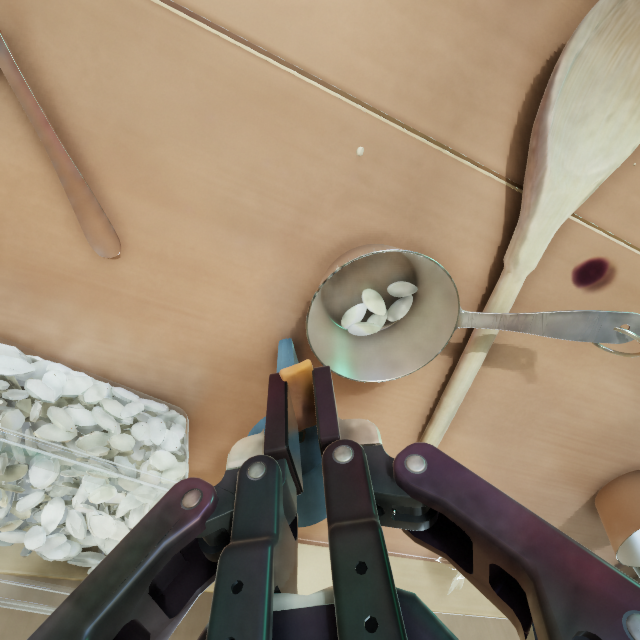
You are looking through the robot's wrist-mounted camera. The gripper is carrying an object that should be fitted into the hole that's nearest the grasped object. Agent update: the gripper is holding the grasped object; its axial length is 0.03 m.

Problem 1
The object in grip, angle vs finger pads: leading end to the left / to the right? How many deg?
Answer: left, 1°

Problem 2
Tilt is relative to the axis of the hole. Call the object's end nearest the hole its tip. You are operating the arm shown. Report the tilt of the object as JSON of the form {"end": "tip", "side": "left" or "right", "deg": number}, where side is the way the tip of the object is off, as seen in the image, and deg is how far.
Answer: {"end": "tip", "side": "left", "deg": 5}

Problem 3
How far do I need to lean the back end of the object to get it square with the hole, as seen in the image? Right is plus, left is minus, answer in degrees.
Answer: -5°

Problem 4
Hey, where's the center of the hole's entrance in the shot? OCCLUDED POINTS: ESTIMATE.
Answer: (287, 440)

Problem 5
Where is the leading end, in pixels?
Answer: (308, 426)

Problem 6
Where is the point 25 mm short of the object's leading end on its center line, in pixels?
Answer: (298, 376)

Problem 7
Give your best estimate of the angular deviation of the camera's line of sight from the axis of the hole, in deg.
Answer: 43°

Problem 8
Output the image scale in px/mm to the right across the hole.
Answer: 2.5

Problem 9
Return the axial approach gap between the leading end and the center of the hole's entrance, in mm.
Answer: 4.4 mm

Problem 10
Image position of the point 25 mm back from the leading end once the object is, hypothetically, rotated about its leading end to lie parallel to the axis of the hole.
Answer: (293, 380)

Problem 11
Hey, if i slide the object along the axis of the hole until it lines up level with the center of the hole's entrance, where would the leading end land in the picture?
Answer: (310, 433)
